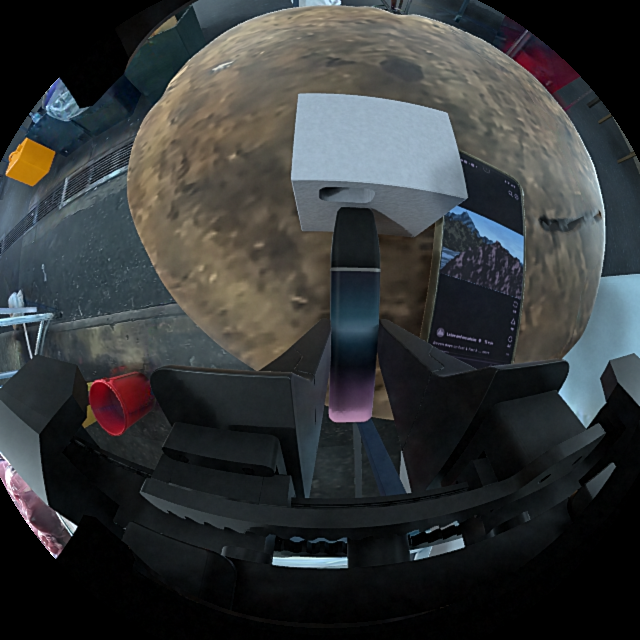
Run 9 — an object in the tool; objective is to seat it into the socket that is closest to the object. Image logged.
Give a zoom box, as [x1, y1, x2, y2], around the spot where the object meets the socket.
[240, 120, 530, 410]
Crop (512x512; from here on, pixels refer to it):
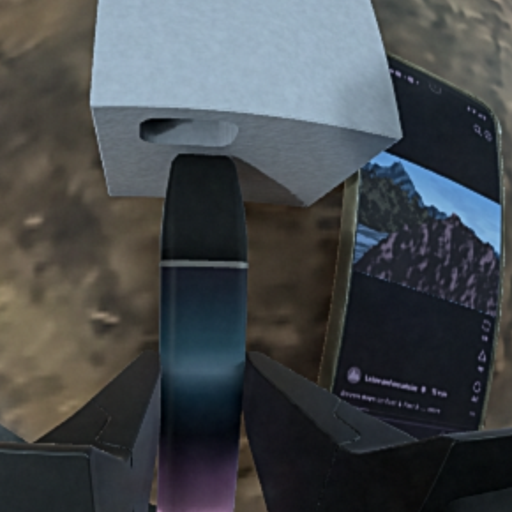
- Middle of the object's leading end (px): (203, 156)
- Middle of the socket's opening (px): (188, 132)
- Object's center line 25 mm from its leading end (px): (203, 255)
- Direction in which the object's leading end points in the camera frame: [0.00, -0.99, -0.17]
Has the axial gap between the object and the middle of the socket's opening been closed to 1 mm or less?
Yes
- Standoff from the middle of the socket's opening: 0.8 mm
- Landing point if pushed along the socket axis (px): (202, 153)
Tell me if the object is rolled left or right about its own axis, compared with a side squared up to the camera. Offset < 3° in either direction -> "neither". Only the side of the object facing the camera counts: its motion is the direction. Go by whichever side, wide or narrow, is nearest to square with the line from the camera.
Right
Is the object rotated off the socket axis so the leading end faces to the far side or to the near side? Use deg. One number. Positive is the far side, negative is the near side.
-7
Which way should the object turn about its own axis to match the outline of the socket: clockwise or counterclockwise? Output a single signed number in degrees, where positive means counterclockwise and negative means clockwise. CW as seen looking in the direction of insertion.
0
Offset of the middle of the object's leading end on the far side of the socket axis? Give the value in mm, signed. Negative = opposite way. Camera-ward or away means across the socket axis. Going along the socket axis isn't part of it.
12.0
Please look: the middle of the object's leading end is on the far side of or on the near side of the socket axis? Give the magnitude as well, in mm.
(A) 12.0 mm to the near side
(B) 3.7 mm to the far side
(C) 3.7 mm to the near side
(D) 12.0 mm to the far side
D
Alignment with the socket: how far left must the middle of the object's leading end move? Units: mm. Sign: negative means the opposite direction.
3.4
